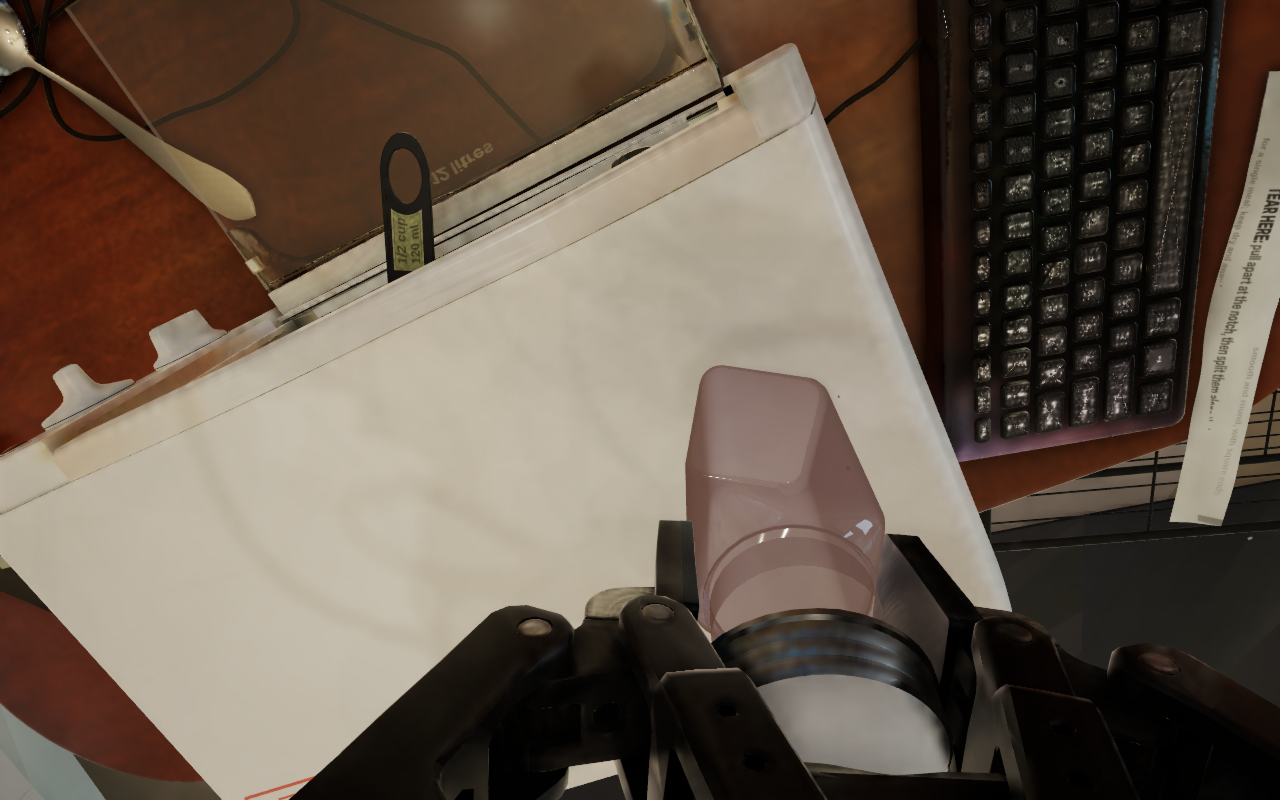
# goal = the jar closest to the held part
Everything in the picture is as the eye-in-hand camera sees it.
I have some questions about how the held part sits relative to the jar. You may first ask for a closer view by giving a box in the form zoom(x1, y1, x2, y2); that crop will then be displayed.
zoom(580, 290, 1090, 800)
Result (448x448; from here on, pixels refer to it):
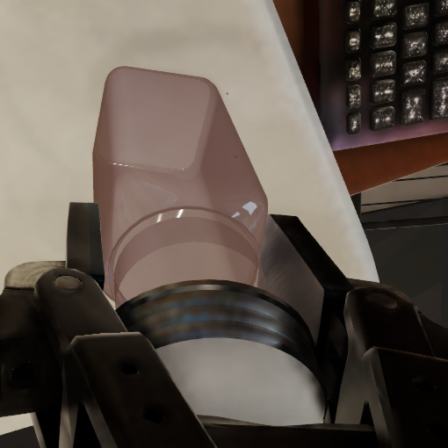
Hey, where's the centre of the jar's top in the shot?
(193, 307)
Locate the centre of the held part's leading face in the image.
(199, 359)
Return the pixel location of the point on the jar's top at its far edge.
(202, 366)
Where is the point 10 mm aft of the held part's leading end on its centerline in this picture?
(206, 404)
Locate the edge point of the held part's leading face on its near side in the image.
(187, 279)
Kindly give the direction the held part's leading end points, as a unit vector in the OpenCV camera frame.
[0.06, -0.51, 0.86]
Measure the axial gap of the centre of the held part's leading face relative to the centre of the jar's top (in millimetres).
27.8 mm
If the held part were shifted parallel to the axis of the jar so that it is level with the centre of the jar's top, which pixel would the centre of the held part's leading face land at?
(186, 272)
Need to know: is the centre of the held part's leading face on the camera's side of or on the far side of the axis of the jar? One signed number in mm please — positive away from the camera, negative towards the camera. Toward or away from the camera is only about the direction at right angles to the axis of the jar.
-10.2
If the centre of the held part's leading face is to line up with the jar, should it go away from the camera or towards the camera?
Away
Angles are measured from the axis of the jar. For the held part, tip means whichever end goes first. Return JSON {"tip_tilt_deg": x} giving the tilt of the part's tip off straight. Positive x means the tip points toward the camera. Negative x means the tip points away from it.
{"tip_tilt_deg": 7.8}
